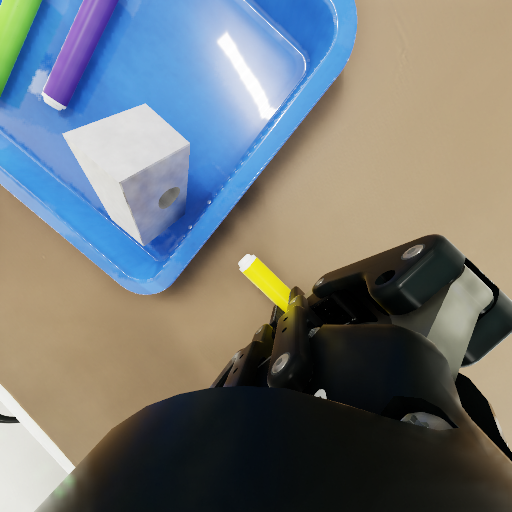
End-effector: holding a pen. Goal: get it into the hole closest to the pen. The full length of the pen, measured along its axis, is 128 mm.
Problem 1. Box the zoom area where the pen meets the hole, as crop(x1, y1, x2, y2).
crop(140, 120, 370, 350)
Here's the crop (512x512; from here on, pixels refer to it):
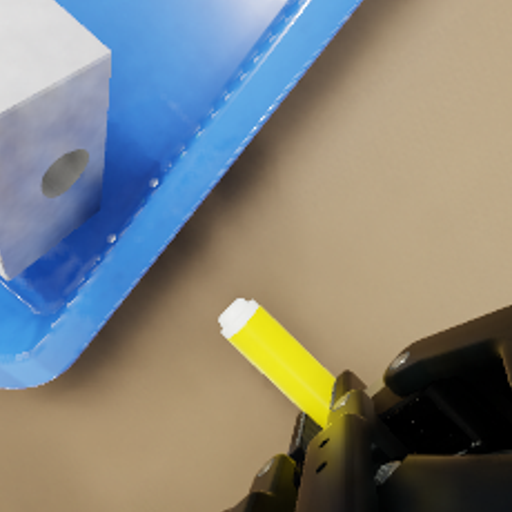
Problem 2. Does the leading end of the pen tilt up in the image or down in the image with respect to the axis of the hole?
up
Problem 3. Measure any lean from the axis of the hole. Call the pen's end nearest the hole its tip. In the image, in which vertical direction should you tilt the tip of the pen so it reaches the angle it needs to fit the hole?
Down
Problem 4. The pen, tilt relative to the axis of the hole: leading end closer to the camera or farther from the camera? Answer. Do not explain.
closer
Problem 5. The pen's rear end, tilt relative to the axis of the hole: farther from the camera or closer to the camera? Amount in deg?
farther, 3°
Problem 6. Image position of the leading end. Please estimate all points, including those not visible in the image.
(228, 308)
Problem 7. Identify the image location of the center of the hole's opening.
(65, 173)
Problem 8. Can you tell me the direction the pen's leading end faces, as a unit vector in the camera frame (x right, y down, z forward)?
[-0.72, -0.69, -0.11]
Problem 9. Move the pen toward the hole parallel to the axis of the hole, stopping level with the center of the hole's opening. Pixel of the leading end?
(68, 169)
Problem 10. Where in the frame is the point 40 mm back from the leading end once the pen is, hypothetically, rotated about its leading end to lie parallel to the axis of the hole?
(319, 388)
